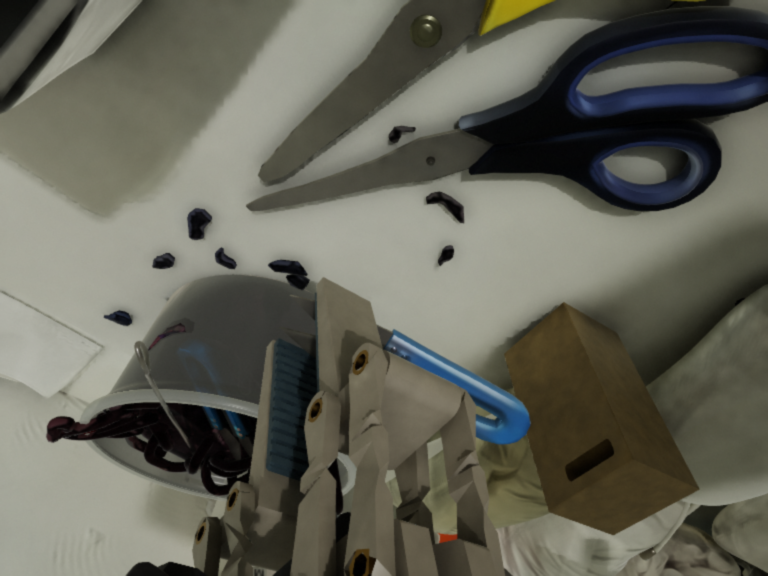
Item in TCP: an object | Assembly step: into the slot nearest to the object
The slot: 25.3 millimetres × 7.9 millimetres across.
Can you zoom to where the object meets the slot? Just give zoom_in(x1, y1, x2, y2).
zoom_in(430, 340, 630, 540)
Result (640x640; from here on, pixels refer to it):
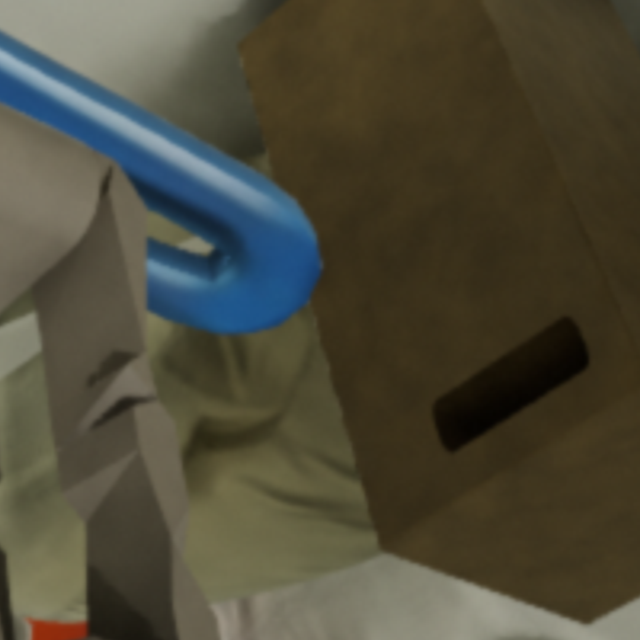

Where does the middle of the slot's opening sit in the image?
[507, 385]

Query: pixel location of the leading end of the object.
[303, 294]

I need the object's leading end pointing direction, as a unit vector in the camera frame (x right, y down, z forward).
[0.85, 0.47, 0.21]

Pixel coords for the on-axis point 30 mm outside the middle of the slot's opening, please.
[343, 314]

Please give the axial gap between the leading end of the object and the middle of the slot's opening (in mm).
34.5

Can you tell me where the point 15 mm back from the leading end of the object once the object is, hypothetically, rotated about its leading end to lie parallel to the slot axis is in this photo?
[213, 256]

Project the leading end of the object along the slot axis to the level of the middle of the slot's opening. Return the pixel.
[491, 376]

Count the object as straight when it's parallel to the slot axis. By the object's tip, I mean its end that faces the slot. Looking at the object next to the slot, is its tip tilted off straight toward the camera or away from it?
Its tip is tilted off toward the camera.

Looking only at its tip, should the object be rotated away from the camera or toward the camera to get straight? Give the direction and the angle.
Away from the camera, 10°

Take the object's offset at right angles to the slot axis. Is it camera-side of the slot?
No.

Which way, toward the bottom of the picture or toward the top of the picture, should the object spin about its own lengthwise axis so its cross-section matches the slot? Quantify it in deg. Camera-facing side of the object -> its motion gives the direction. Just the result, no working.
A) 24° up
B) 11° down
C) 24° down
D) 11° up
B

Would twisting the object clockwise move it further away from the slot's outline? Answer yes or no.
No

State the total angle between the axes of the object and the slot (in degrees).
10
